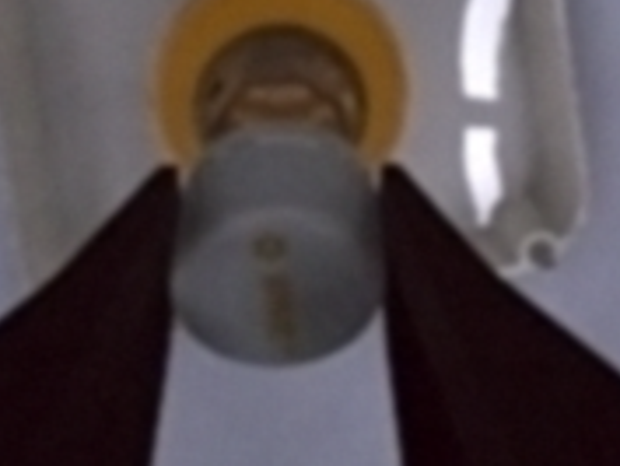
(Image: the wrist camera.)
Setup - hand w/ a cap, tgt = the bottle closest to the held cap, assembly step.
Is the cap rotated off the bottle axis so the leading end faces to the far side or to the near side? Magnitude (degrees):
22° to the near side
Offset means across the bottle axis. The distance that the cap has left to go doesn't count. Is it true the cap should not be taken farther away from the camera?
Yes
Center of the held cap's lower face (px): [280, 197]
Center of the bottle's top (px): [280, 146]
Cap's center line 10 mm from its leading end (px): [279, 246]
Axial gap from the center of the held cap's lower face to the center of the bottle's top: 0.0088 m
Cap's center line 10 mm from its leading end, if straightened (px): [280, 223]
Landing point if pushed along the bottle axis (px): [280, 178]
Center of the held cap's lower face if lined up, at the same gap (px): [280, 162]
